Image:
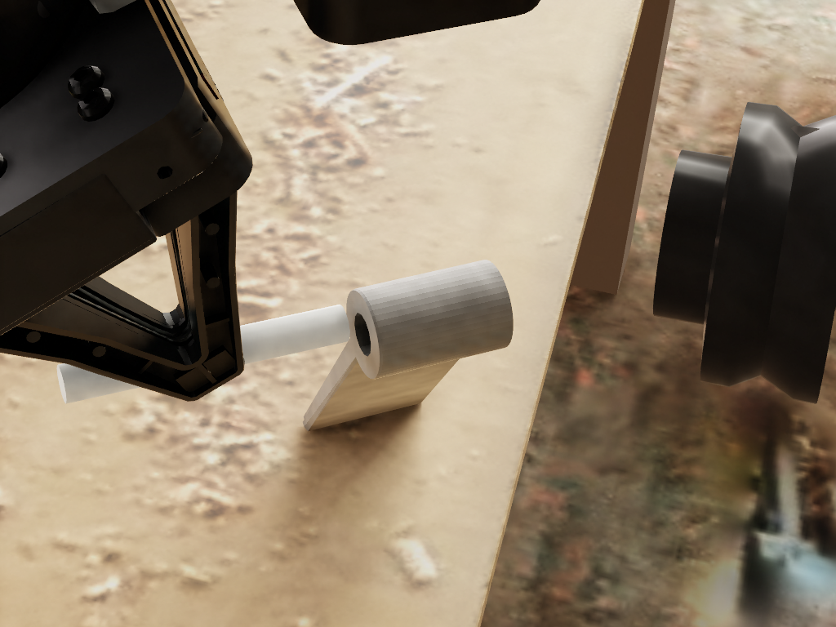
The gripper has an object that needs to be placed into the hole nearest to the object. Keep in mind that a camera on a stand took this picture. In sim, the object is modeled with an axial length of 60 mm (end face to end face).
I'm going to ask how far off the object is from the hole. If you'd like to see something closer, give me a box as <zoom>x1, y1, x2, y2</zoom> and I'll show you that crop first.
<zoom>240, 210, 430, 400</zoom>
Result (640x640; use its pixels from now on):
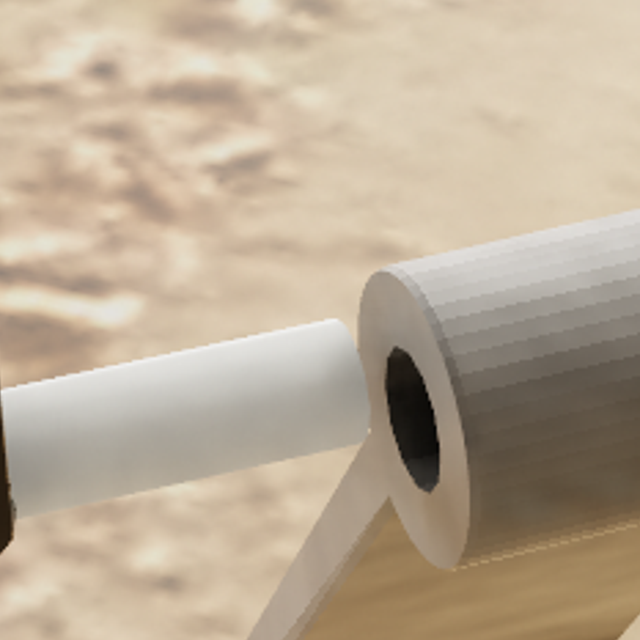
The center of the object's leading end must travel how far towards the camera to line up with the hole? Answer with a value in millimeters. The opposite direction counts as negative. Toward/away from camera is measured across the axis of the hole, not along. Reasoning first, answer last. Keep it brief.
Leading end at [348, 380], hole at [412, 419]
Gap along the axis ≈ 2.7 mm
Pushed straight in, it lands at [389, 371]
Its miss has a component of 11.8 px farther from the camera
Scale that way ≈ 4.72 px/mm
Offset = 11.8 / 4.72 = 2.5 mm
Final answer: +2.5
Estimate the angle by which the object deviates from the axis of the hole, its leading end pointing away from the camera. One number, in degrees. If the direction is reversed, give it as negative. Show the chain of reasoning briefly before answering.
If it were straight, the object would be seen about 73° from end-on
It's seen about 74° from end-on
Its tail end leans 74 - 73 = 1° farther from the camera, so its leading end points closer to the camera
Final answer: -1
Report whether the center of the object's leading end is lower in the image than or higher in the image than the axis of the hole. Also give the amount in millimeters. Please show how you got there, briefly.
Leading end at [348, 380], hole at [412, 419]
Gap along the axis ≈ 2.7 mm
Pushed straight in, it lands at [389, 371]
Its miss has a component of 52.4 px up in the image
Scale that way ≈ 16.01 px/mm
Offset = 52.4 / 16.01 = 3.3 mm
Final answer: 3.3 mm higher
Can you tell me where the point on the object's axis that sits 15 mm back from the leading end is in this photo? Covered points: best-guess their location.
[119, 430]
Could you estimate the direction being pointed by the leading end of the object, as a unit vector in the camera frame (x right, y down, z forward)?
[0.93, -0.20, 0.31]
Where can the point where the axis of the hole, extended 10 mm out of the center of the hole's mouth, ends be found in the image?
[261, 455]
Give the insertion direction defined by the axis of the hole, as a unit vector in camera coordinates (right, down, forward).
[0.92, -0.21, 0.33]
